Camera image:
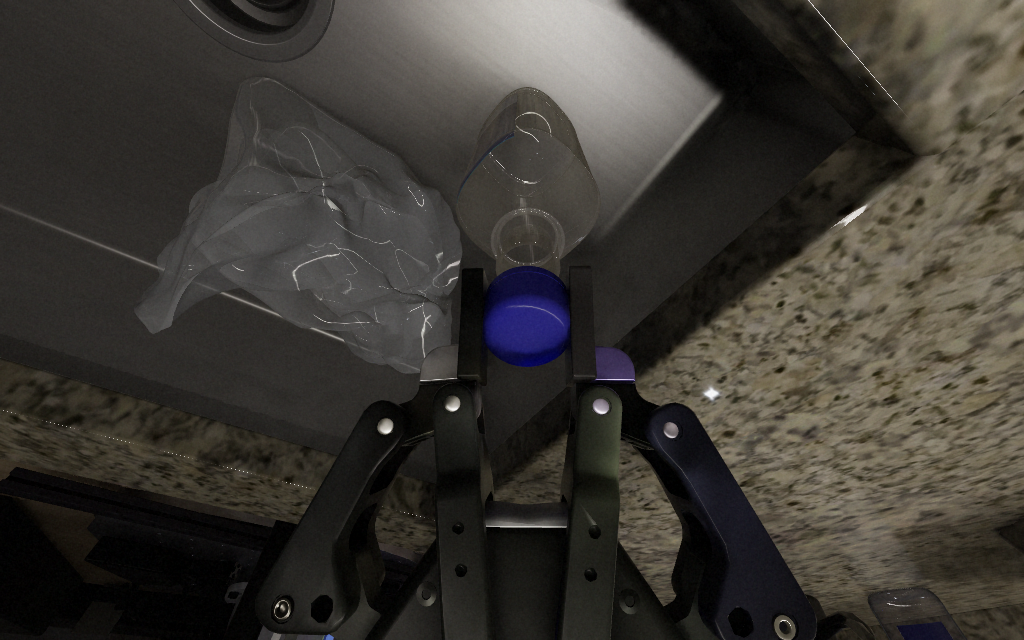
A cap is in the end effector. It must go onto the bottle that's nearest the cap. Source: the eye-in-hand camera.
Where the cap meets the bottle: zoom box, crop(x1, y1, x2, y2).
crop(440, 240, 600, 400)
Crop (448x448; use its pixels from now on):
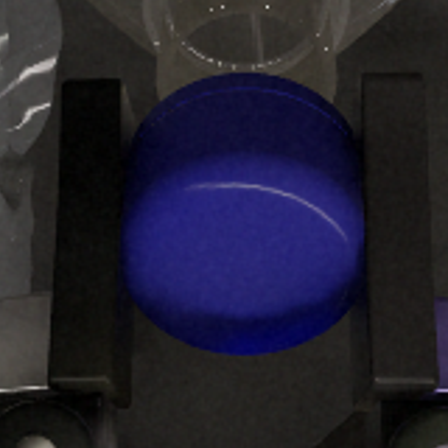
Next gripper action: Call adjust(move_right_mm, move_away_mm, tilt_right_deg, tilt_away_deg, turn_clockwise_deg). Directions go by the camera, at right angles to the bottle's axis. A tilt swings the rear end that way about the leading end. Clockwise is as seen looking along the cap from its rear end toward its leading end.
adjust(0.4, -2.1, 0, 4, 0)
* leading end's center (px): [243, 175]
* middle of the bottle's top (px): [246, 82]
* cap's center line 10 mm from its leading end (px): [243, 222]
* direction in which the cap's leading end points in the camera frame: [0.03, -0.60, 0.80]
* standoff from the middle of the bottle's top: 18.3 mm
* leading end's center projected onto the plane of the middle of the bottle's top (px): [243, 95]
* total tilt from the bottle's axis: 4°
